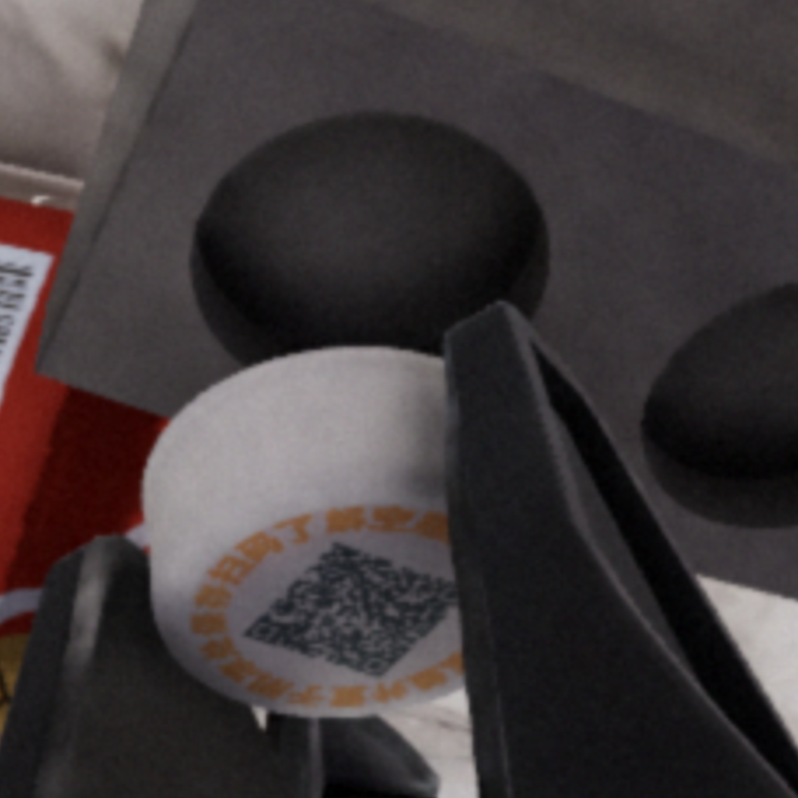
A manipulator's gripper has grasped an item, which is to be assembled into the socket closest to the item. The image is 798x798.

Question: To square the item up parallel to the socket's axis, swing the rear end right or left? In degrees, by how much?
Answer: left, 4°
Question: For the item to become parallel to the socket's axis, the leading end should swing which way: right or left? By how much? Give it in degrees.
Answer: right, 4°
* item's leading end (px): (341,486)
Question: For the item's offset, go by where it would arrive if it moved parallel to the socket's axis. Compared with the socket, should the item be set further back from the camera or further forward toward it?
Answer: Further forward
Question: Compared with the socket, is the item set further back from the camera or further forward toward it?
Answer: Further back
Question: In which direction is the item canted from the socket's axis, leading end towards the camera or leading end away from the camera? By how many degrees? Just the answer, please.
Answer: towards, 6°
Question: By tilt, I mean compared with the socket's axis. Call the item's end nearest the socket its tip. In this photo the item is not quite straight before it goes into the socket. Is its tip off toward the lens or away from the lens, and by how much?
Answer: Toward the lens, 6°
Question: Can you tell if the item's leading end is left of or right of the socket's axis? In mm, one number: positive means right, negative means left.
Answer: -3
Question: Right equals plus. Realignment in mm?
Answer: 3 mm
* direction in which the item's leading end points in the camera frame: [-0.10, -0.51, 0.85]
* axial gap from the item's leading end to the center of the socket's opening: 23 mm
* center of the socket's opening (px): (370,268)
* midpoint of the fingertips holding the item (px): (376,553)
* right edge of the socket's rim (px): (550,258)
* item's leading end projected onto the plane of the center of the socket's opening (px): (335,311)
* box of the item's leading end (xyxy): [142, 343, 536, 606]
